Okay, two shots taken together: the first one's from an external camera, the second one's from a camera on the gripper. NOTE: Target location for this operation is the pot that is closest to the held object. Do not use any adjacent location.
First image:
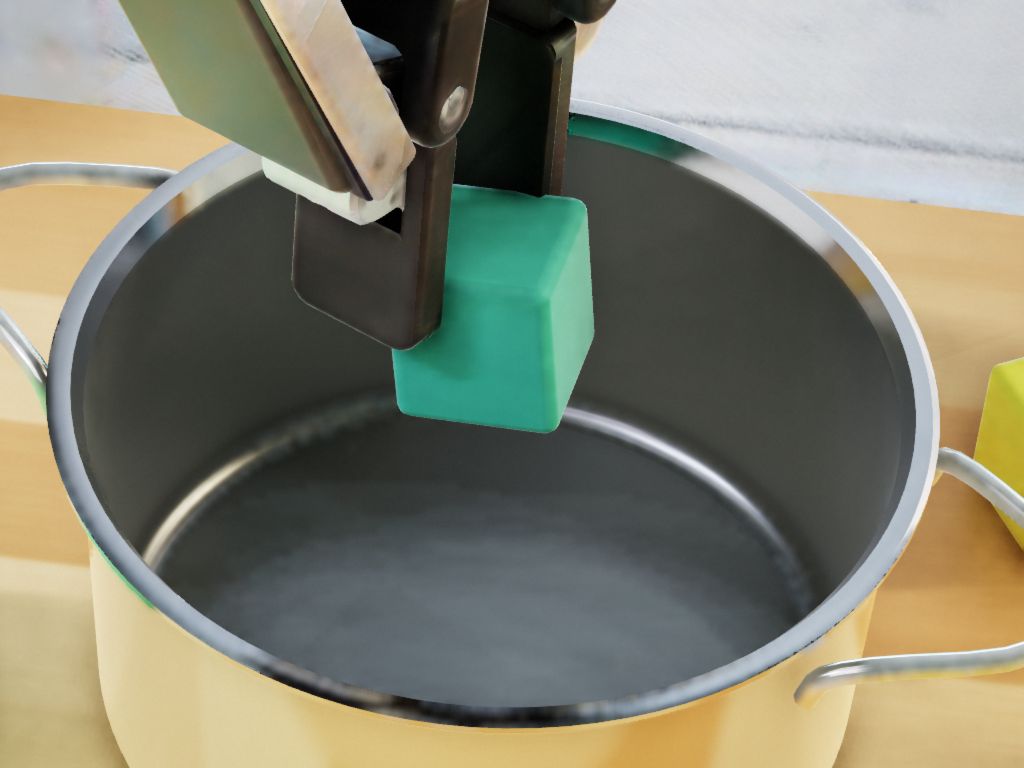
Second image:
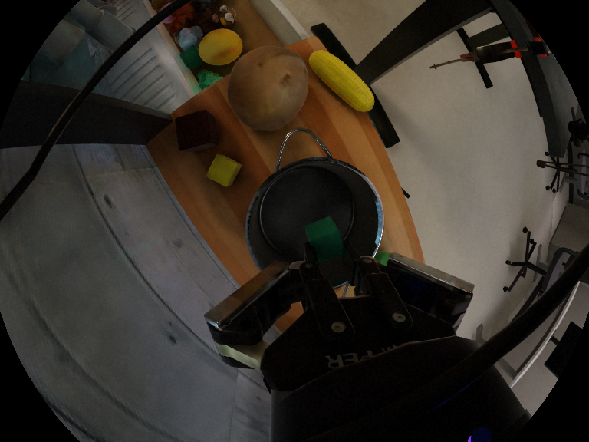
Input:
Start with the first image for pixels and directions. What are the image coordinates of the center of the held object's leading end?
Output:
(497,377)
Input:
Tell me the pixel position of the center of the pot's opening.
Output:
(495,381)
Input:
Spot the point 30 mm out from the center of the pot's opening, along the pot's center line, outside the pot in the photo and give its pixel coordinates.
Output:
(505,230)
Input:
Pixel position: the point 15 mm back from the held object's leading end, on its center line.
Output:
(490,296)
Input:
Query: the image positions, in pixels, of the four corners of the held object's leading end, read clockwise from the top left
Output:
(441,316), (597,336), (555,440), (395,419)
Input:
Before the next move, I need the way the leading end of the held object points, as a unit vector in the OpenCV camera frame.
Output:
[0.06, 0.77, 0.64]
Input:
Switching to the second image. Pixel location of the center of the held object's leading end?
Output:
(321,232)
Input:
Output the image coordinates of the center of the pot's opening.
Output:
(319,232)
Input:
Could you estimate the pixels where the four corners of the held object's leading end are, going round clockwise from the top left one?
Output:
(303,225), (329,215), (337,237), (312,247)
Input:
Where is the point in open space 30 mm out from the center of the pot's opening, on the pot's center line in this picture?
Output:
(328,244)
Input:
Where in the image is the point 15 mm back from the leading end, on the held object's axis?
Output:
(325,240)
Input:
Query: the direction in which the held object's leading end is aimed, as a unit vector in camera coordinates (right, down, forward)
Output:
[-0.11, -0.40, 0.91]
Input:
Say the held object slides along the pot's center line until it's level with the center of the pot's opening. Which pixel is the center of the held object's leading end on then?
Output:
(320,231)
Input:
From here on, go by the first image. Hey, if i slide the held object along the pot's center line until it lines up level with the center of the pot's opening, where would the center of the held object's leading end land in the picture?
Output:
(496,386)
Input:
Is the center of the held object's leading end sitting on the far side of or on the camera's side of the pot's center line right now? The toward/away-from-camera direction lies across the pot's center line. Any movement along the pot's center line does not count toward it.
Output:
Camera's side
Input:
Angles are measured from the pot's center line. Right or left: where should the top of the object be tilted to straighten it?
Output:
right
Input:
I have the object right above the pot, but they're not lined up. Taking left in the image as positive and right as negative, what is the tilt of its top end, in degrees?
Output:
6.6°
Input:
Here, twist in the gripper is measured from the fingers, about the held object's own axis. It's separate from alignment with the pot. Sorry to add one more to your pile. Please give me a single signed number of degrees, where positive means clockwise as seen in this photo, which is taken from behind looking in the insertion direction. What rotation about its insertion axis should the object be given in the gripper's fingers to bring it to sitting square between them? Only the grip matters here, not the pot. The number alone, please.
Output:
19.5
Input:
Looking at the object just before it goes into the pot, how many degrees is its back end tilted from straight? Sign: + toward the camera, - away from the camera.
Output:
-5.0°
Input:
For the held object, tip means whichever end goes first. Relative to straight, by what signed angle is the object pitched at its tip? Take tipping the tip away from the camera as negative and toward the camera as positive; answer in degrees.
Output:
+5.0°
